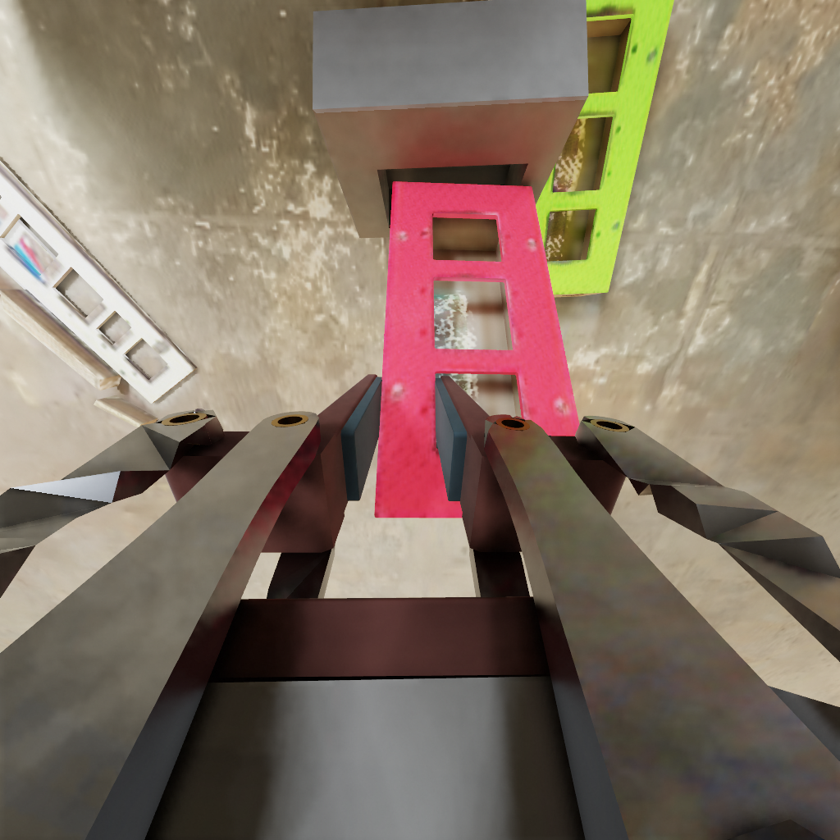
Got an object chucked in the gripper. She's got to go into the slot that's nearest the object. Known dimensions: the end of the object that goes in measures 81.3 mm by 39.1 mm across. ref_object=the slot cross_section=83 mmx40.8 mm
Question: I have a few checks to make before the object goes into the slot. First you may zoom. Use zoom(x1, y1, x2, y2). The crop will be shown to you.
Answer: zoom(300, 130, 650, 480)
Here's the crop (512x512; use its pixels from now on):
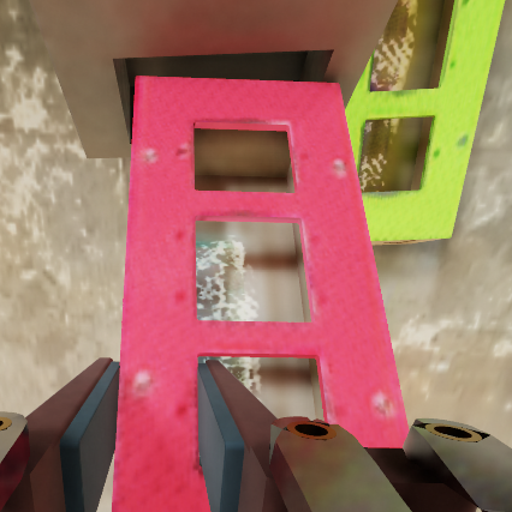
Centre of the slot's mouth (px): (217, 103)

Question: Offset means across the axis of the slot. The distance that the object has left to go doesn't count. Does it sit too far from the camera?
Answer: Yes.

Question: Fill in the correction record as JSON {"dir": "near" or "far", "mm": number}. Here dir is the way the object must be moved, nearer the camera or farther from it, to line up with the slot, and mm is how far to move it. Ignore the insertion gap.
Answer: {"dir": "near", "mm": 6.8}

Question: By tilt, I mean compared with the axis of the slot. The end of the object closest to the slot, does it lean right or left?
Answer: It leans left.

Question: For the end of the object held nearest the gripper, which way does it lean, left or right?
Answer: right
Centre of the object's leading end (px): (229, 131)
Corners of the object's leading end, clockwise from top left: (135, 75), (339, 82), (303, 176), (141, 171)
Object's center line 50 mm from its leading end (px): (234, 218)
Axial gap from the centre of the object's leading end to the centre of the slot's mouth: 7.5 mm

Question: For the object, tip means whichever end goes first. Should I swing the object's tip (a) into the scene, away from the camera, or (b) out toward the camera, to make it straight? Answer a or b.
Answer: b

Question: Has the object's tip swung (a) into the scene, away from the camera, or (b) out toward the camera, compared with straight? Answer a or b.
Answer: a
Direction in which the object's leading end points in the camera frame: [0.00, -0.95, 0.30]

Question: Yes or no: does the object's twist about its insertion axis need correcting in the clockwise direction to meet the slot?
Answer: No

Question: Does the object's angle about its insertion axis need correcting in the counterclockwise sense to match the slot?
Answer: Yes.
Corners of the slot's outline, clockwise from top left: (112, 58), (334, 49), (300, 138), (129, 144)

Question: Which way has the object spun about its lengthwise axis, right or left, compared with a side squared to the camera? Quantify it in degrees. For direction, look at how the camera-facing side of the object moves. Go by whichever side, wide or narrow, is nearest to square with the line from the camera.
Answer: Right, 13 deg
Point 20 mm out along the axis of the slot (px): (218, 148)
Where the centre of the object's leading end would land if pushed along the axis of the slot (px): (229, 115)
